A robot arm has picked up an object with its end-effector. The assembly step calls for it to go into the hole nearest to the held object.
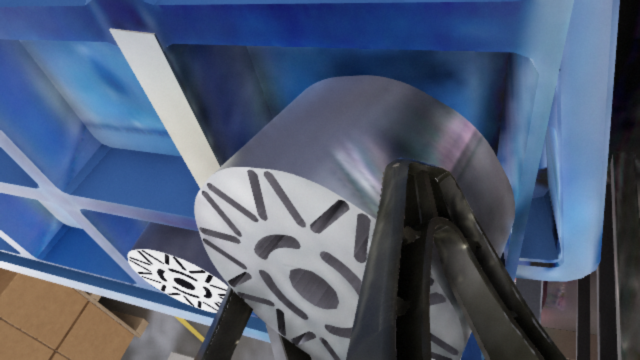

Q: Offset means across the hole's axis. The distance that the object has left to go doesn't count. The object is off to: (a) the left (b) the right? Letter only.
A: b
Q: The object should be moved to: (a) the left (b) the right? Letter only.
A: a
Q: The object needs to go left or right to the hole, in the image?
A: Left
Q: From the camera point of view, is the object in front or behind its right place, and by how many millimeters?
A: In front, 15.1 mm
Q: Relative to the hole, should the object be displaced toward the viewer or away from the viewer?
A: Away from the viewer
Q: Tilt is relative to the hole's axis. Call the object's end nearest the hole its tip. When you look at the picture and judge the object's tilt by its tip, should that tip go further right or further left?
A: The tip should go further left.
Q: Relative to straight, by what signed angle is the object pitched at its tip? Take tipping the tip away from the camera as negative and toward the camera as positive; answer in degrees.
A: -6°
